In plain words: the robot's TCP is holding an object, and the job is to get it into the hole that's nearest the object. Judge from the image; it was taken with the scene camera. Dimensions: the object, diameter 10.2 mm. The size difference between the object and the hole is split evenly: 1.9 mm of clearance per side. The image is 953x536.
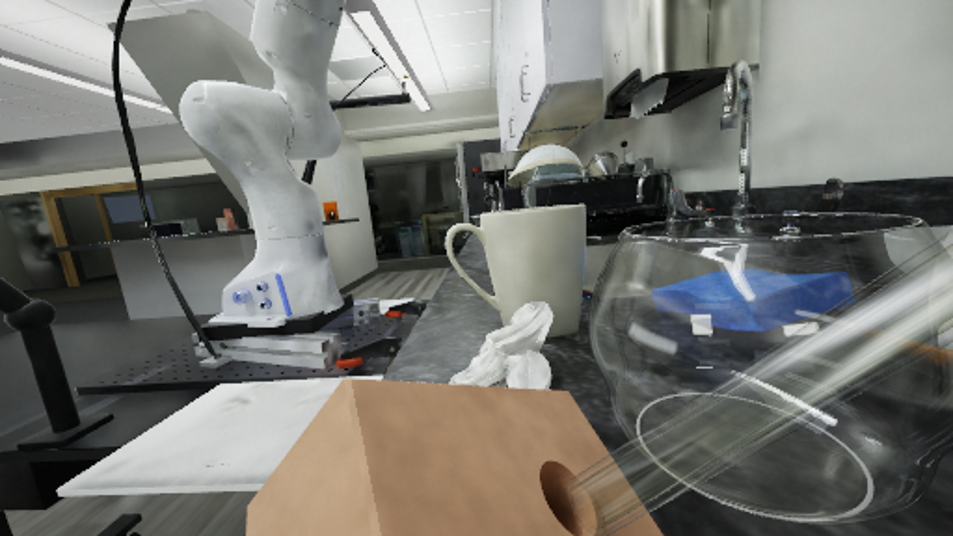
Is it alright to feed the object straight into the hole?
Not yet. Swing the object's back end 3 degrees up in the image and 3 degrees towards the camera, pivoting on its leading end. Move the object 3 mm up in the image and 2 mm towards the camera. Then push it straight in.
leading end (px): x=586, y=507
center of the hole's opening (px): x=568, y=497
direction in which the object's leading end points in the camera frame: [-0.65, 0.68, 0.33]
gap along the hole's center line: 1 mm
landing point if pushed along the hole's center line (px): x=582, y=510
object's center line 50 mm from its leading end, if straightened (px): x=832, y=331
